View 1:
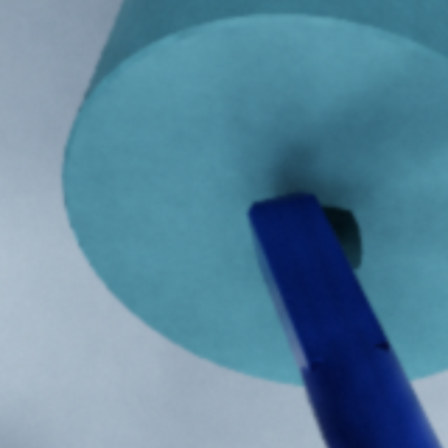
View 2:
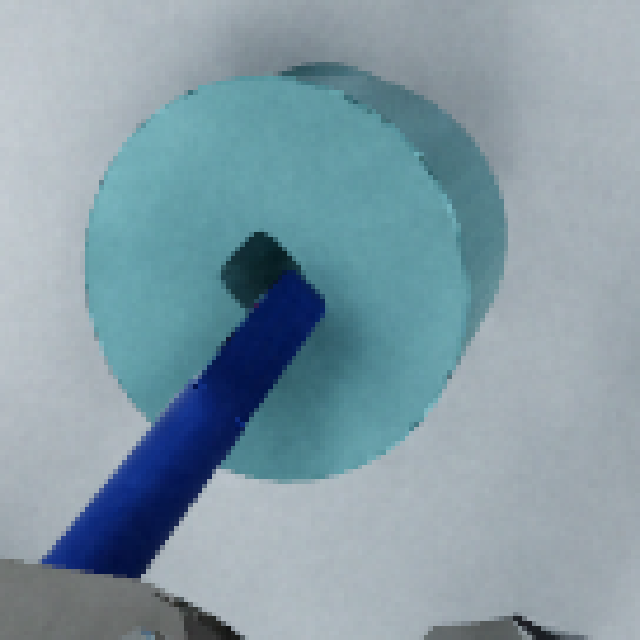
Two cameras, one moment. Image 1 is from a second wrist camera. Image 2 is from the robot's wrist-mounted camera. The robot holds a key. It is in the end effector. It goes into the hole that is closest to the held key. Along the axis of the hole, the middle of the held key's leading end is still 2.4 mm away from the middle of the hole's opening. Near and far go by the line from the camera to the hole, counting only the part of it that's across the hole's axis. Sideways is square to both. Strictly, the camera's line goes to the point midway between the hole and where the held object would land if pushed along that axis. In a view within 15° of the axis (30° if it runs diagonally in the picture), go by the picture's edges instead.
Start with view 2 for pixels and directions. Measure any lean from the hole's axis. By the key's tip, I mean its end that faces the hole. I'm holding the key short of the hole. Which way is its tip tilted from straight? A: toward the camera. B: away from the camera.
A
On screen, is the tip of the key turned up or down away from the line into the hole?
up
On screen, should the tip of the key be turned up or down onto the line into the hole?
down
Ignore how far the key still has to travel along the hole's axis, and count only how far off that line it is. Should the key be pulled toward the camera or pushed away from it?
pushed
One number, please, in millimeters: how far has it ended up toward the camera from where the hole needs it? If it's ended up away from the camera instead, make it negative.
+4.4 mm
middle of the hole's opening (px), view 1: [315, 240]
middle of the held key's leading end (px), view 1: [281, 218]
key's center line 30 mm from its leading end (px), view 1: [353, 382]
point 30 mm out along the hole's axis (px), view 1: [285, 441]
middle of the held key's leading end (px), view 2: [299, 295]
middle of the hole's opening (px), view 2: [262, 277]
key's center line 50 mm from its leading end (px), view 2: [119, 531]
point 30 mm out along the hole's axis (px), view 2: [191, 315]
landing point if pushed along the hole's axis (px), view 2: [303, 292]
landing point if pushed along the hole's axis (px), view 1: [283, 204]
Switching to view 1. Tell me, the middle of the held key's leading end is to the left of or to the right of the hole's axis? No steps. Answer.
left
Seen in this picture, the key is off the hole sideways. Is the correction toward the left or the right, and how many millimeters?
Toward the right, 4.5 mm
